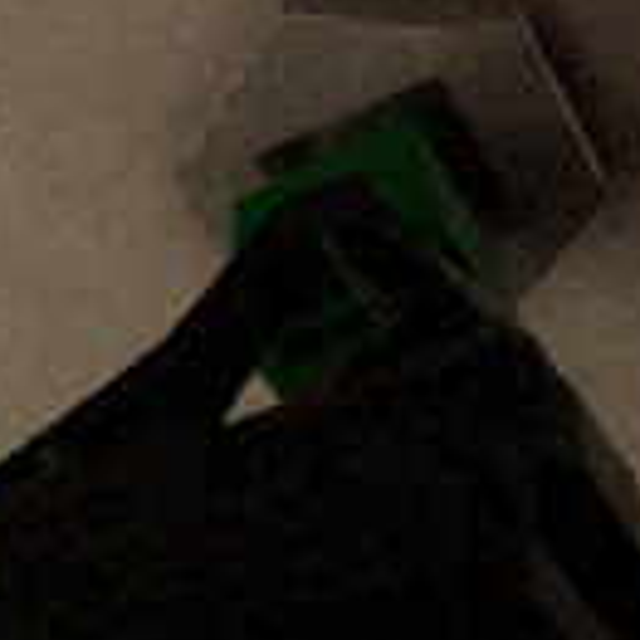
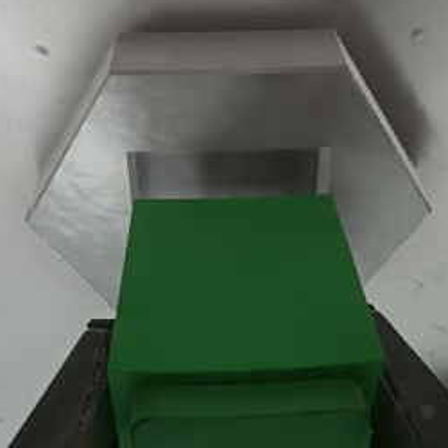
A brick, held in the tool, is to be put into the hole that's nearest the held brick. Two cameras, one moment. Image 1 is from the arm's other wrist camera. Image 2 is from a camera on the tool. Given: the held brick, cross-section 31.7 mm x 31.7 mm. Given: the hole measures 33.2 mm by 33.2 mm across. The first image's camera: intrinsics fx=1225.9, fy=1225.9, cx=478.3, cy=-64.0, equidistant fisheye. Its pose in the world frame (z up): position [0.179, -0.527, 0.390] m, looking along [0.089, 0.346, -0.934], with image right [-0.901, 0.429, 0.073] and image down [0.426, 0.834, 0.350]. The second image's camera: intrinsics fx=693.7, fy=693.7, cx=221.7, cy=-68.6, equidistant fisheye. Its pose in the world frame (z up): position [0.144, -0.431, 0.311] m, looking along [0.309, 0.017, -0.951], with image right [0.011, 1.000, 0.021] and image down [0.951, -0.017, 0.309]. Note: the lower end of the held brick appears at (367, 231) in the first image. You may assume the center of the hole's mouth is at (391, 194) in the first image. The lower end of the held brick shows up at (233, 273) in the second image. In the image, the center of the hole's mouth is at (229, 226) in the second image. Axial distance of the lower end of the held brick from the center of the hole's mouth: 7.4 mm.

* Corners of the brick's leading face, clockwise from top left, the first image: (231, 201), (410, 110), (496, 258), (328, 341)
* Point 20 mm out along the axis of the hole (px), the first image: (392, 265)
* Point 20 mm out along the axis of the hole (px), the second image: (233, 311)
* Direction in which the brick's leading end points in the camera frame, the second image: [-0.03, -0.18, 0.98]
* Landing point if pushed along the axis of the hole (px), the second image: (232, 244)
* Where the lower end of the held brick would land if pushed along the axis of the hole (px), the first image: (367, 207)
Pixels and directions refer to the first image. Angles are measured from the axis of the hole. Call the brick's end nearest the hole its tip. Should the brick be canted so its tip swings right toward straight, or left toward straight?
Right
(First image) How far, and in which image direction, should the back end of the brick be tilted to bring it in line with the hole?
7° to the left
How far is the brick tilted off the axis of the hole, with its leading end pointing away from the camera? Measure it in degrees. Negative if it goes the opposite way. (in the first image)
3
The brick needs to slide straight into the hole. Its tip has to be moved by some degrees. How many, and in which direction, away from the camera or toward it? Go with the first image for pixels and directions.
3 degrees, toward the camera.
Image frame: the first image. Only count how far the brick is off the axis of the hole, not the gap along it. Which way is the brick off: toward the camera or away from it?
Away from the camera, 2.5 mm.
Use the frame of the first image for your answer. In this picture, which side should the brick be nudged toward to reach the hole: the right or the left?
It should be nudged toward the right.
